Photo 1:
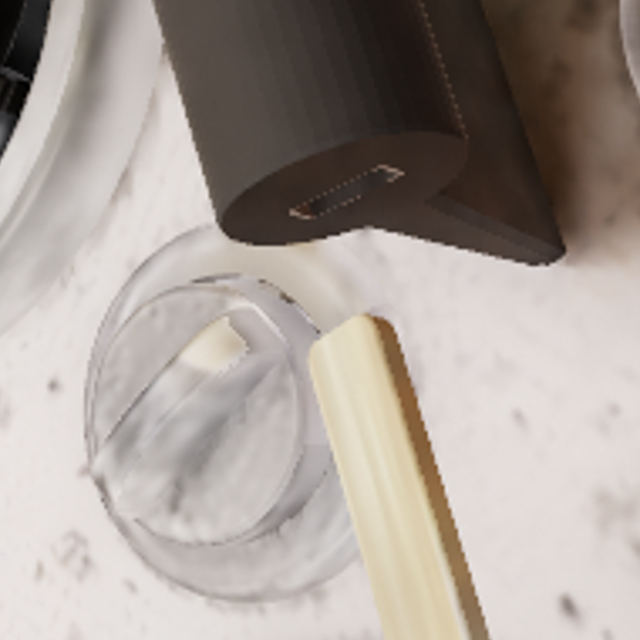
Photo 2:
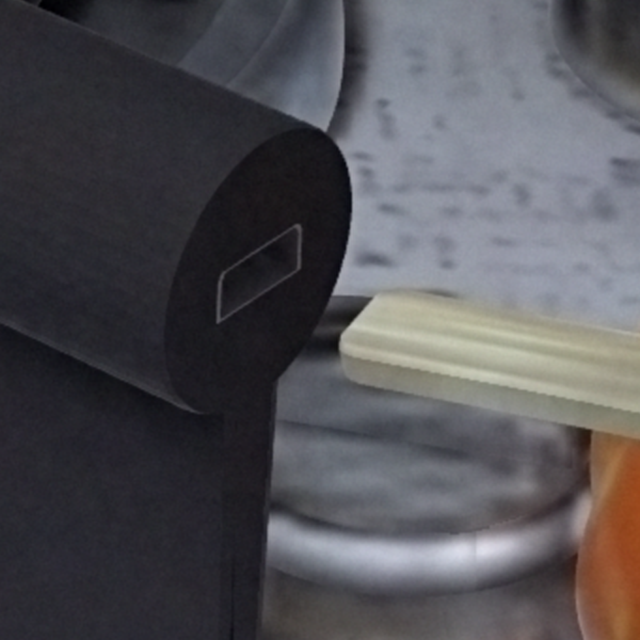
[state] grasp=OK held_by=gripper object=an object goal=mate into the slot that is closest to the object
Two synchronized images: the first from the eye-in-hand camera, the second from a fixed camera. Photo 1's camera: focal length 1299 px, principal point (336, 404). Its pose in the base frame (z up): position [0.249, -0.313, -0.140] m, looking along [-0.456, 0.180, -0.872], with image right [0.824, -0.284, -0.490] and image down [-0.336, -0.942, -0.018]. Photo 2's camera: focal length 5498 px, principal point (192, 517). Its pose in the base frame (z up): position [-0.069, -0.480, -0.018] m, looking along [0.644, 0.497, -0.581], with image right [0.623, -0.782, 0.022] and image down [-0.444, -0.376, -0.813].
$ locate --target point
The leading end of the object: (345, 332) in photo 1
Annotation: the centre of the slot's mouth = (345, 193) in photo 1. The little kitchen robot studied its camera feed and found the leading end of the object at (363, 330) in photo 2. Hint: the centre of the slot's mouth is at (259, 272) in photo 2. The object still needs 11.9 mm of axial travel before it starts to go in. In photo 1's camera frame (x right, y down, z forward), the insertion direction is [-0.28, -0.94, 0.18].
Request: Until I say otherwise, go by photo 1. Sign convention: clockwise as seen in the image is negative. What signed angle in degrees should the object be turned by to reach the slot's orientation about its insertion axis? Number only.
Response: -10
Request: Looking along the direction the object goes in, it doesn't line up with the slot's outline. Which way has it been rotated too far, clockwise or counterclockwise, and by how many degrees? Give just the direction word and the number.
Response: counterclockwise 10
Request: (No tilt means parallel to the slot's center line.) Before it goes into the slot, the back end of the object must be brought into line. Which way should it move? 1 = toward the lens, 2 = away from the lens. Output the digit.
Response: 2
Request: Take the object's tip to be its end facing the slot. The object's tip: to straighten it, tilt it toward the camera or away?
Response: Toward, by 12°.
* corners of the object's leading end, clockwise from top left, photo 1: (301, 351), (367, 307), (389, 313), (324, 356)
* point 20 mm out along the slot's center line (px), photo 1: (412, 408)
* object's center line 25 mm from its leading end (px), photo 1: (426, 609)
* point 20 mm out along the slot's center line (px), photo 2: (478, 370)
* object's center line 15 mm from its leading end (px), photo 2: (540, 365)
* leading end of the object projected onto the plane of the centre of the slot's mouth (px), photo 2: (233, 272)
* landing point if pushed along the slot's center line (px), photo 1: (306, 205)
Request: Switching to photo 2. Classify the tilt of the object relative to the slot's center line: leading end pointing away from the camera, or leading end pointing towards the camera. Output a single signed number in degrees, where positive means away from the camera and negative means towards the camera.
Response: 3
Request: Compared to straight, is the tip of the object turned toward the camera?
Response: No
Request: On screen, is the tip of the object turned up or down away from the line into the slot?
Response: down
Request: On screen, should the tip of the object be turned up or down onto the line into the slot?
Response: up
